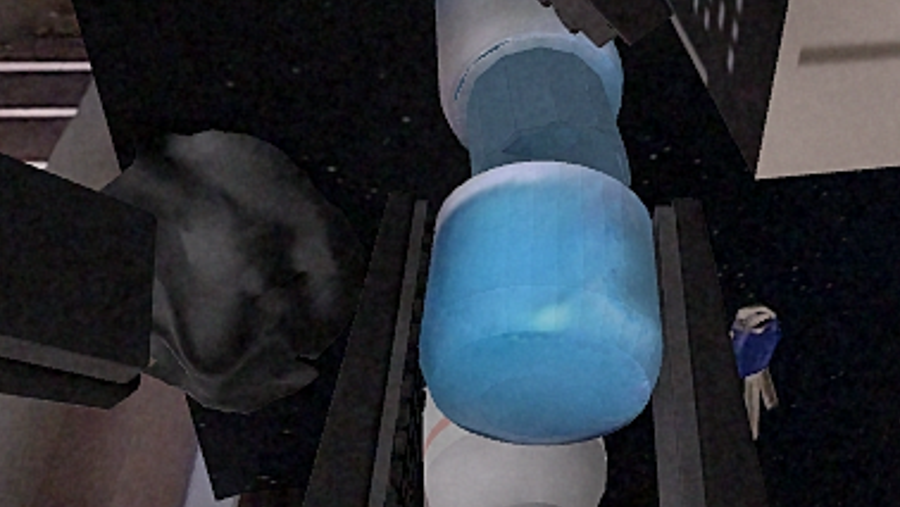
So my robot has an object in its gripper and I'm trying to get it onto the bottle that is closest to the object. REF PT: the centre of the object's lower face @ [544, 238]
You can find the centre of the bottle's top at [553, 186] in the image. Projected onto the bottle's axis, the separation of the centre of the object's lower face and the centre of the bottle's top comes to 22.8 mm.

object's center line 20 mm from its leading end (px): [541, 335]
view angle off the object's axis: 50 deg
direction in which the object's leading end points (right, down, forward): [0.00, -0.67, 0.74]
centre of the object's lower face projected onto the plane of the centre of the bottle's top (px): [529, 159]

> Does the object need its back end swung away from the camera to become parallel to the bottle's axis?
no

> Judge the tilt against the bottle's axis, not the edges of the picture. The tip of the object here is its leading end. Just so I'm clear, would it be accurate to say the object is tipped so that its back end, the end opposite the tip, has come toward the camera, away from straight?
No

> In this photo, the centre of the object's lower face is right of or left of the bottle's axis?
left

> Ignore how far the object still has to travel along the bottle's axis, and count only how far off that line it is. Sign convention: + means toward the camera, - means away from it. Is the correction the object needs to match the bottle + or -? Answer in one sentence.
The correction is -.

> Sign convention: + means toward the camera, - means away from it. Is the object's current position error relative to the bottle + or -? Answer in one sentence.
The error is +.

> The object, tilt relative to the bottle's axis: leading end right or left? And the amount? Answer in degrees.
9 deg right

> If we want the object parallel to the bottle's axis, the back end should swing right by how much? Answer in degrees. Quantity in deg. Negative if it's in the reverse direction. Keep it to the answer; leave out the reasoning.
9
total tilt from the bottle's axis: 10 deg
